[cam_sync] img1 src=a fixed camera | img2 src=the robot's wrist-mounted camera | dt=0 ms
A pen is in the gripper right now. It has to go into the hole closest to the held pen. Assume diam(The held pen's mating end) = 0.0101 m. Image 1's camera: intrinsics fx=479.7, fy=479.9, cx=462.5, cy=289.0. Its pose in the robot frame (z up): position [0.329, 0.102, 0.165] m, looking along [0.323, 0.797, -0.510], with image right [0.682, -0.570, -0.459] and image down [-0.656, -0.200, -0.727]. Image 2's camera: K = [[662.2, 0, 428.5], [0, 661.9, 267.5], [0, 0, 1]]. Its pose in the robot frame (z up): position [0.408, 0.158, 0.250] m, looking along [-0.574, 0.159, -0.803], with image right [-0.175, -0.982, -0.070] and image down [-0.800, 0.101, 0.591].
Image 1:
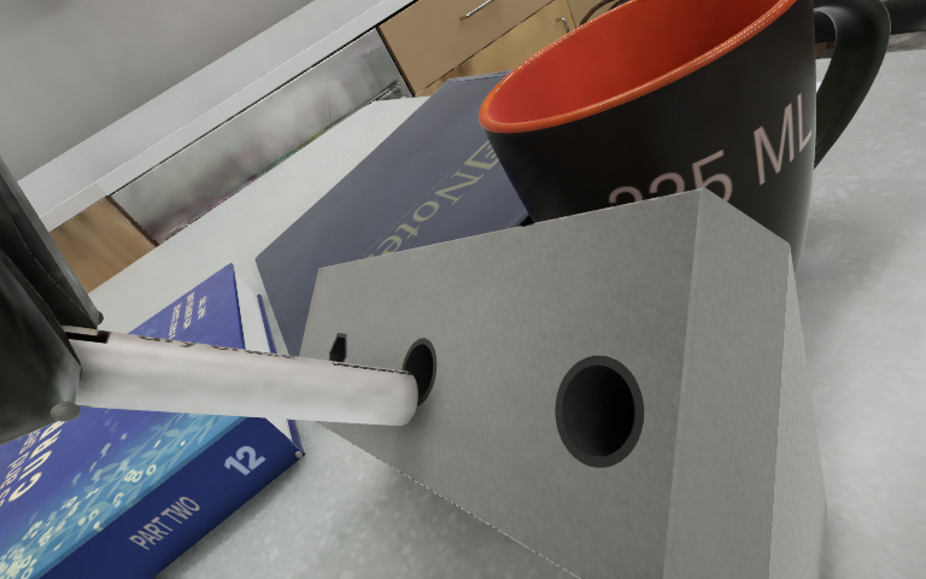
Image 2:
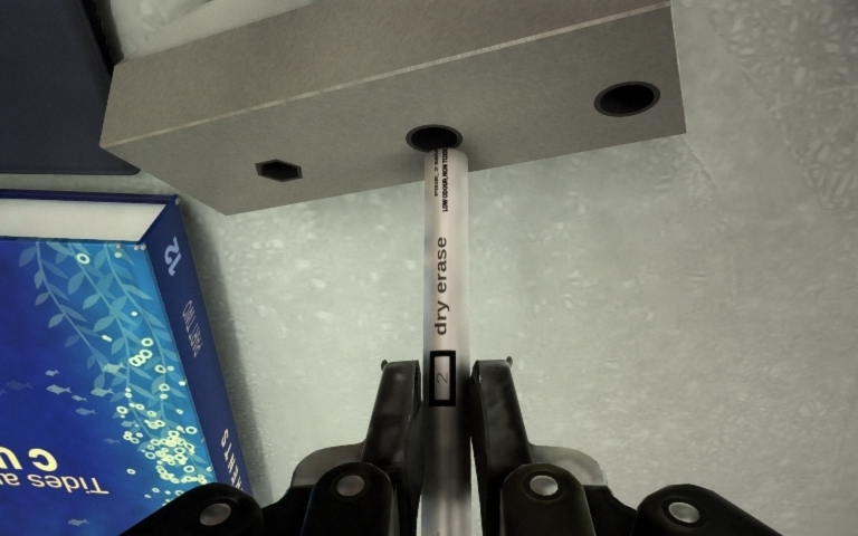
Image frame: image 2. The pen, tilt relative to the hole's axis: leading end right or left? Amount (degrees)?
0°
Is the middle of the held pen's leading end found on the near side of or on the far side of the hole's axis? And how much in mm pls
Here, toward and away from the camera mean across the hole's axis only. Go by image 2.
4.5 mm to the far side
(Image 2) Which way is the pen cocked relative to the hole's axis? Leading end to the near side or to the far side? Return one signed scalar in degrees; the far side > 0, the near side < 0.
-1
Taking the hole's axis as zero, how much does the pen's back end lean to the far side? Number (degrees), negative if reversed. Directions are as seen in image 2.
+1
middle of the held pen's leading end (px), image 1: (406, 398)
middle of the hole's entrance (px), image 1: (417, 371)
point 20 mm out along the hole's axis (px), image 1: (319, 356)
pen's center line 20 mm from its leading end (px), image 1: (302, 388)
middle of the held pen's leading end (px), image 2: (446, 156)
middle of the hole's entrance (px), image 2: (434, 139)
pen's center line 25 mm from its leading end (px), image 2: (446, 255)
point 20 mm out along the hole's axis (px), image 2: (433, 218)
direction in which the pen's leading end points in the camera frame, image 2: [0.01, -0.95, 0.30]
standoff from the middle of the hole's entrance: 2.0 mm
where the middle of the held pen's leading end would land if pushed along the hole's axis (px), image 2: (446, 148)
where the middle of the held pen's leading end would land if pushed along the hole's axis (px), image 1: (415, 399)
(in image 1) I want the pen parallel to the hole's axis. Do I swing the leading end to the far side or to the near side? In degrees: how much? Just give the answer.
0°
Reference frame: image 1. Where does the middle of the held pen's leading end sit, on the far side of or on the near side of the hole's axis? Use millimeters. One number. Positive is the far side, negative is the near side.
-0.6
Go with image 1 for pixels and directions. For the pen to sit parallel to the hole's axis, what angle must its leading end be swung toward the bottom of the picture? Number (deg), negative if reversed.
+1
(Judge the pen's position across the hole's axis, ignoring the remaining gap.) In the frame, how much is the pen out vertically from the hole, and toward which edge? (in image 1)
5.3 mm, toward the bottom edge
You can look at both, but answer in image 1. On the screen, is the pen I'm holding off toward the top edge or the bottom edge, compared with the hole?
bottom
